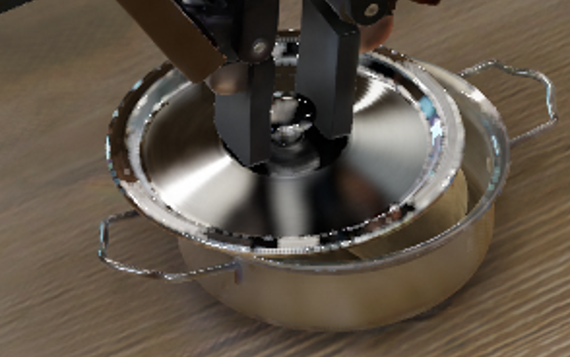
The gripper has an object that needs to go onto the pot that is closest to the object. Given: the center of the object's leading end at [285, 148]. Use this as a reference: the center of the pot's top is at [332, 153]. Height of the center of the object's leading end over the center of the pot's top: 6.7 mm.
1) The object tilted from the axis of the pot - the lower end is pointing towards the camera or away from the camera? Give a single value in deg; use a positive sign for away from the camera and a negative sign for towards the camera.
1
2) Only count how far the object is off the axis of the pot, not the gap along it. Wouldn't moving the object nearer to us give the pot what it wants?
No
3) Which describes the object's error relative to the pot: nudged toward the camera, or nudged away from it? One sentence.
It's nudged toward the camera.
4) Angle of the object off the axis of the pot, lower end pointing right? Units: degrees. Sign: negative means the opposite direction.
-1
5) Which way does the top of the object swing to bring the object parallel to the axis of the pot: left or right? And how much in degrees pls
Left, 1 deg
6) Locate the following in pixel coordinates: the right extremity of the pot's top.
[511, 145]
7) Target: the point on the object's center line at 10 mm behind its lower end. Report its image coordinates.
[284, 119]
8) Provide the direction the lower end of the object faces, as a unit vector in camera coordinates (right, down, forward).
[0.02, 0.81, 0.59]
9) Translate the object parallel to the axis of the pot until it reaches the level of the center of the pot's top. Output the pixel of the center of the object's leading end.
[286, 167]
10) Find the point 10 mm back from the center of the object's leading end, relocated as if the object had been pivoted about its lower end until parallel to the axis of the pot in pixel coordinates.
[284, 119]
